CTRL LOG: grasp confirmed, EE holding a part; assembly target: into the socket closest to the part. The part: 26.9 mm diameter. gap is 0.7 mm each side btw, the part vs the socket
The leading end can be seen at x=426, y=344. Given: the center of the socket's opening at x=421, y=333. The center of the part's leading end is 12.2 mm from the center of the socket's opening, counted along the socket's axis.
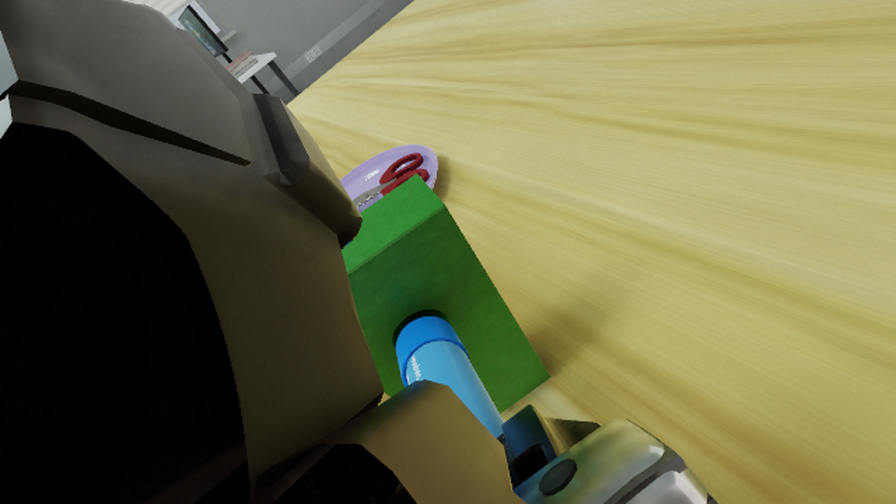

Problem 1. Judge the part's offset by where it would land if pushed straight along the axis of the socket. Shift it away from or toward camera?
Away
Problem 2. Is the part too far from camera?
No
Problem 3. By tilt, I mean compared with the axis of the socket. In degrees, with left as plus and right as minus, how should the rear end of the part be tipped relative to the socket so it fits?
-2°
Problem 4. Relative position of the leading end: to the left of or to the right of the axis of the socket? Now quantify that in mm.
0 mm
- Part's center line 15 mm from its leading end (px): x=433, y=361
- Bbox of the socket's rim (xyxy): [392, 309, 449, 356]
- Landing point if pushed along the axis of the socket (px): x=417, y=325
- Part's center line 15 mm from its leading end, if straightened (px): x=438, y=369
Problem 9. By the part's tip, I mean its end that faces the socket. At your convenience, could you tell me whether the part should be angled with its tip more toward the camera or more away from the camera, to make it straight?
Toward
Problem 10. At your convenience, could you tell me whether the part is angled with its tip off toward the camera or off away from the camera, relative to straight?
Away
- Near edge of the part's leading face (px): x=414, y=318
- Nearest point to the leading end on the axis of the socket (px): x=430, y=351
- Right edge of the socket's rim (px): x=449, y=319
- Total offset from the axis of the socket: 6 mm
